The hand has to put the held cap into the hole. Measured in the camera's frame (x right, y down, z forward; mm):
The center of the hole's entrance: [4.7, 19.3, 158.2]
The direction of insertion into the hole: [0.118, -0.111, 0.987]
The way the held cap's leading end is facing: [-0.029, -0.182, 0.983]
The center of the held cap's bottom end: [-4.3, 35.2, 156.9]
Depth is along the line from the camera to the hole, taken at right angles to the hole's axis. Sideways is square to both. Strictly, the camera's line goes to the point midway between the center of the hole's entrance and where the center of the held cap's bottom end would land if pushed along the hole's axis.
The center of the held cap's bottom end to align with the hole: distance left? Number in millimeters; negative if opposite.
-2.0
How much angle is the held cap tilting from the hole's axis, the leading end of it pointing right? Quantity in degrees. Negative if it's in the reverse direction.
-9
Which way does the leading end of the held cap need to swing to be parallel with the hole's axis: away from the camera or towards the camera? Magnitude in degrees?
1° away
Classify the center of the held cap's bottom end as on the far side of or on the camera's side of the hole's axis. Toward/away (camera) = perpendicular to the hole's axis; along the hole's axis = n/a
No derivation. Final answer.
Far side
